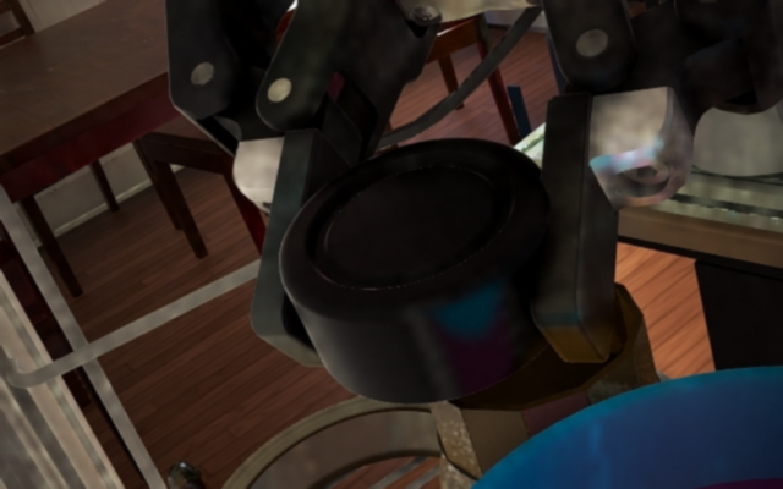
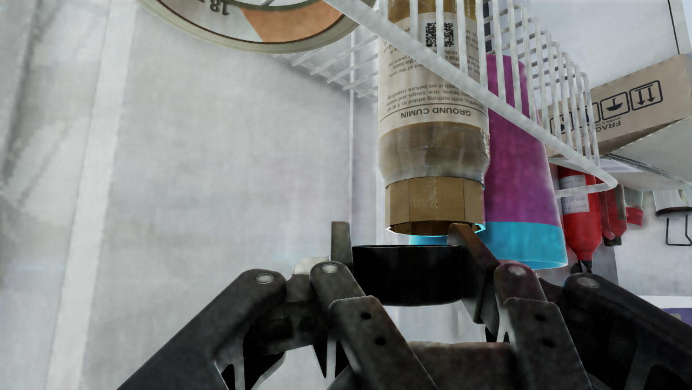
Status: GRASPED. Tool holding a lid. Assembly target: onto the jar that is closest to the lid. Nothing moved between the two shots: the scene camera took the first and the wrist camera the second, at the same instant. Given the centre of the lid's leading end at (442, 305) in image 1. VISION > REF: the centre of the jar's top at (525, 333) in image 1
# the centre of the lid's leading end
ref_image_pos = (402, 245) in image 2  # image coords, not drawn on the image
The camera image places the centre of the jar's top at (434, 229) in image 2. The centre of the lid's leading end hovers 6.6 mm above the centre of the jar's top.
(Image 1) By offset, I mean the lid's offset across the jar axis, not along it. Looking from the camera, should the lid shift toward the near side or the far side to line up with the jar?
Near side
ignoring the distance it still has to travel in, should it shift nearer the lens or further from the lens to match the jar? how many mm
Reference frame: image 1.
nearer the lens, 5.5 mm
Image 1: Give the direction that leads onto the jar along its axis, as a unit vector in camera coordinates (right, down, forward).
[0.30, 0.83, 0.47]
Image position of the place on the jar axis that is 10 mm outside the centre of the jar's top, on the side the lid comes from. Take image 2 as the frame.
(435, 255)
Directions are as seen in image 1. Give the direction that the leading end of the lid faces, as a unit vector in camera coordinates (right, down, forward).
[0.30, 0.76, 0.58]
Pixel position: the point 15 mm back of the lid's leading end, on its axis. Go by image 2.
(403, 285)
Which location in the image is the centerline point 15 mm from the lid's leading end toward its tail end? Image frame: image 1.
(416, 236)
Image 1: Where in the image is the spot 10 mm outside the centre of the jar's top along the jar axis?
(510, 283)
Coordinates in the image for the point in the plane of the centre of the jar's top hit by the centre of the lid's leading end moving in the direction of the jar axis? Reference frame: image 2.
(402, 228)
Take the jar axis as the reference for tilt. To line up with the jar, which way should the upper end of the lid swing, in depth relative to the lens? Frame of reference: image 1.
Away from the lens
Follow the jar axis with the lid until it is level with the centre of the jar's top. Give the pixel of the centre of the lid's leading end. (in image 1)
(453, 336)
